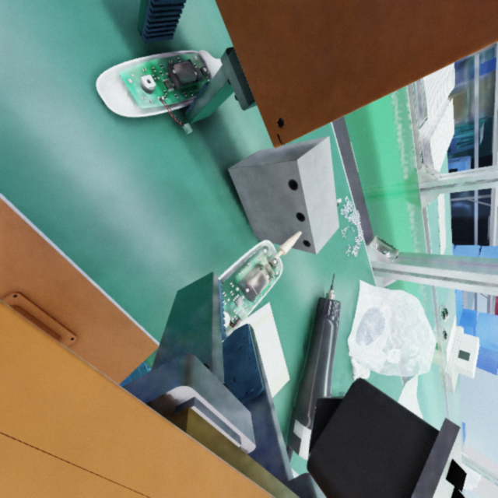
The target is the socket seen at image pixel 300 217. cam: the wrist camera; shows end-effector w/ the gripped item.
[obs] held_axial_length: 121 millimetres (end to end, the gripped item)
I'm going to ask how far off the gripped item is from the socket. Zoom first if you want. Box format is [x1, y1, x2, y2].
[250, 180, 350, 280]
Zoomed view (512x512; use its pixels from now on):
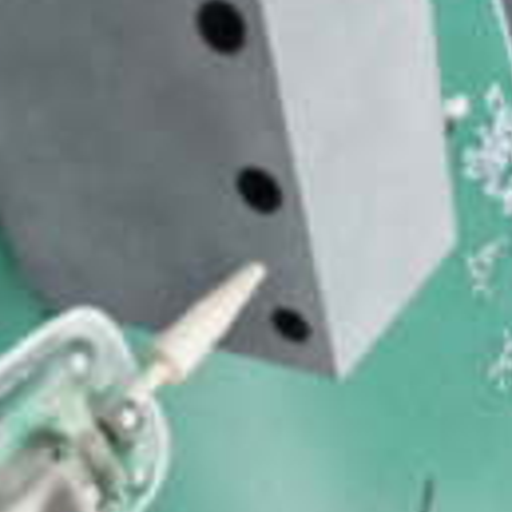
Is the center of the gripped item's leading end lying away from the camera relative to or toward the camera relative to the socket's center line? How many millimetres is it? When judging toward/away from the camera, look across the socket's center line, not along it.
away, 5 mm
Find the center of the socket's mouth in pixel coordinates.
(259, 190)
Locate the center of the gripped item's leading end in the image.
(256, 269)
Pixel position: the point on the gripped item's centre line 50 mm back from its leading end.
(50, 483)
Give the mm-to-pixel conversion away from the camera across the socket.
4.6
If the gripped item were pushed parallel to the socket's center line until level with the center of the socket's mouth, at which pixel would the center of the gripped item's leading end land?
(282, 242)
